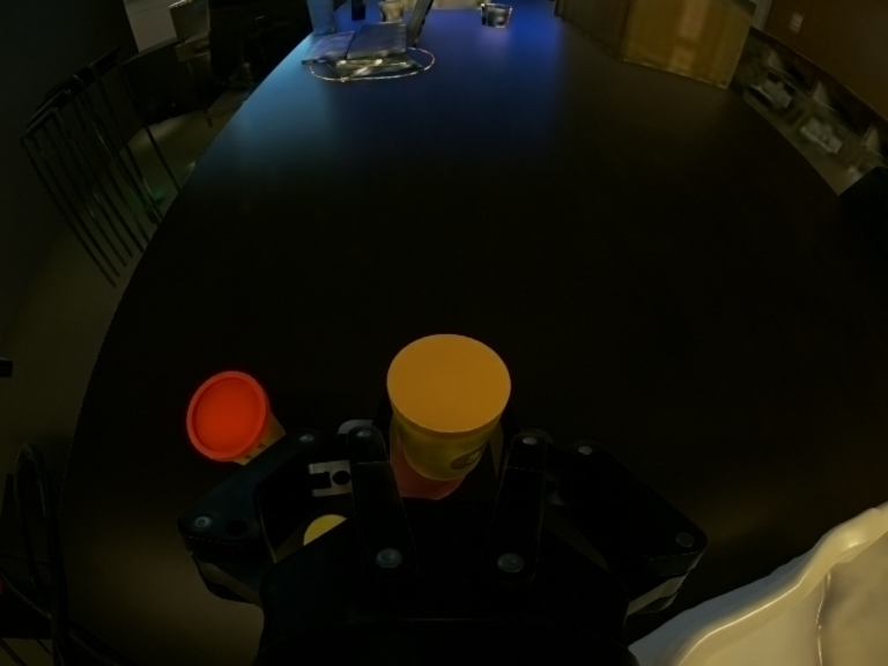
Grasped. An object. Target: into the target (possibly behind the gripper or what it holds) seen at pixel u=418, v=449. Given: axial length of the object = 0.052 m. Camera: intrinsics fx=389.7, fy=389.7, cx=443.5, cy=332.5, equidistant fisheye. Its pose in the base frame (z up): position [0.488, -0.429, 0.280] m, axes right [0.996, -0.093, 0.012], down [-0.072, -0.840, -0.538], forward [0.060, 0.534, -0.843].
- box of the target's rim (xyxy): [375, 408, 463, 492]
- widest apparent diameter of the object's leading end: 79 px
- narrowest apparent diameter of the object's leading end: 68 px
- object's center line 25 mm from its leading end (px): (445, 417)
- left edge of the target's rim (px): (374, 451)
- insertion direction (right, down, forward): [-0.01, 0.54, 0.84]
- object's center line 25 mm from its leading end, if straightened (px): (443, 428)
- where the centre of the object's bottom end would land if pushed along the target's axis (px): (442, 452)
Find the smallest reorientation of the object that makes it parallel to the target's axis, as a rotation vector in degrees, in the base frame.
[12, -3, 0]
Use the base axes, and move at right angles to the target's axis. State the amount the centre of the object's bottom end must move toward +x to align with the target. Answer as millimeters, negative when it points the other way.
-11.8
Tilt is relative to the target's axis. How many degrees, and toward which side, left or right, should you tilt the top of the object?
3 degrees, left
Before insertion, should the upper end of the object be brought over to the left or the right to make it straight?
left
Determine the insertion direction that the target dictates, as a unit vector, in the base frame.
[0.00, 0.00, -1.00]
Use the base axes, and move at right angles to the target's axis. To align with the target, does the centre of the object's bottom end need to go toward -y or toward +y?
+y
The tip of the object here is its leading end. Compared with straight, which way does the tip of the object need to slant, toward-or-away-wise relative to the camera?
Away from the camera
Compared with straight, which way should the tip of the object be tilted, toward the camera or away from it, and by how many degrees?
Away from the camera, 12°
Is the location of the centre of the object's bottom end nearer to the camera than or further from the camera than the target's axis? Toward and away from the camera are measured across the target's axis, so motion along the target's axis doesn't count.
nearer
